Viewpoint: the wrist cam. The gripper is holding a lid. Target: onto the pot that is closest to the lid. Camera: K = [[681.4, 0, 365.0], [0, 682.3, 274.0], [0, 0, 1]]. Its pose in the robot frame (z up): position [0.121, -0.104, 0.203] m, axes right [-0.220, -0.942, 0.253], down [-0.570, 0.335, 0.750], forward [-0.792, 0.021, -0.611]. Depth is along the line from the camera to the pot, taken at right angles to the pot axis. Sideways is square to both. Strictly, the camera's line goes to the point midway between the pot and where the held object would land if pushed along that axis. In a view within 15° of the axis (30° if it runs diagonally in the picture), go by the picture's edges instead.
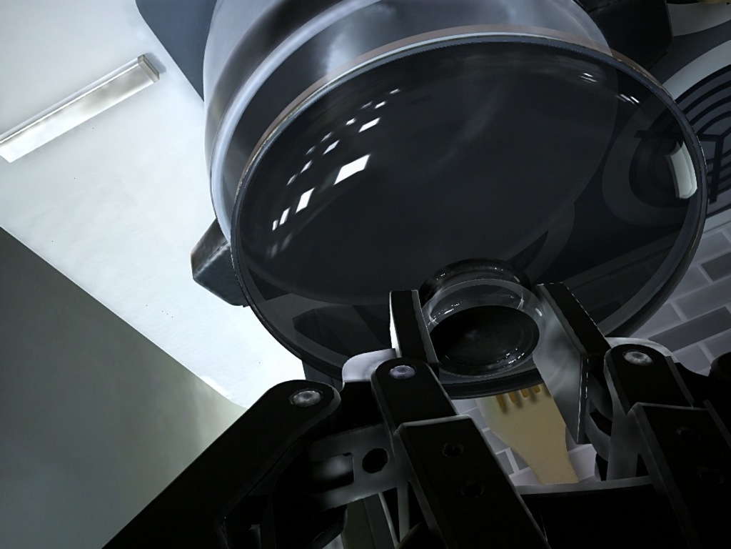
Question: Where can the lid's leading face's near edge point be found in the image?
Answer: [381, 46]
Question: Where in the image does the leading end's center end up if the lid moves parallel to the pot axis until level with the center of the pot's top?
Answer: [429, 172]
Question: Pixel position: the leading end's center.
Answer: [462, 240]
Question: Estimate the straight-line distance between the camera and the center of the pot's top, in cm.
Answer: 20.7 cm
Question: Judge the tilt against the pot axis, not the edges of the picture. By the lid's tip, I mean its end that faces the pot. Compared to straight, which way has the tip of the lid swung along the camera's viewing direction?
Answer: Away from the camera
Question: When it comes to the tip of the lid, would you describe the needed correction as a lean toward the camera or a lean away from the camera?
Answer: Toward
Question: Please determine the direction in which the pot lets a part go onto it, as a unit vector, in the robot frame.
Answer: [0.00, 0.00, -1.00]
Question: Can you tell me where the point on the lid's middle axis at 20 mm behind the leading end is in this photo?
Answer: [472, 295]
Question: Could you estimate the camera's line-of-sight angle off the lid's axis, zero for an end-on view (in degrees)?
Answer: 44
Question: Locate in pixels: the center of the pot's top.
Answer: [423, 176]
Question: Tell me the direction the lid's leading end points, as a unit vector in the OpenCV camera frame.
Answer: [-0.04, -0.72, 0.69]
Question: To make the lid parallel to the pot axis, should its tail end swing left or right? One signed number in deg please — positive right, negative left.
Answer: 10
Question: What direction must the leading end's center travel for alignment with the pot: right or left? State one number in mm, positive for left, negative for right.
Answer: 2
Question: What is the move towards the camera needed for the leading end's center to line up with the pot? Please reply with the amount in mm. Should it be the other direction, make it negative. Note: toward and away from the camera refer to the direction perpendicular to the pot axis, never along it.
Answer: 0
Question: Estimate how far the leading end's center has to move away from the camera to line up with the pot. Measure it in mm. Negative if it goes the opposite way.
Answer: 0
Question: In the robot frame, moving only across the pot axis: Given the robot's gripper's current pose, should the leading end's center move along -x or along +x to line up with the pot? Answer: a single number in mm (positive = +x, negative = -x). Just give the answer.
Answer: 0
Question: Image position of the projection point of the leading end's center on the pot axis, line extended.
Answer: [454, 244]
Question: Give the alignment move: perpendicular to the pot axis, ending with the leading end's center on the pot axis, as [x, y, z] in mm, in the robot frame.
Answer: [-0.5, 2.3, 0.0]
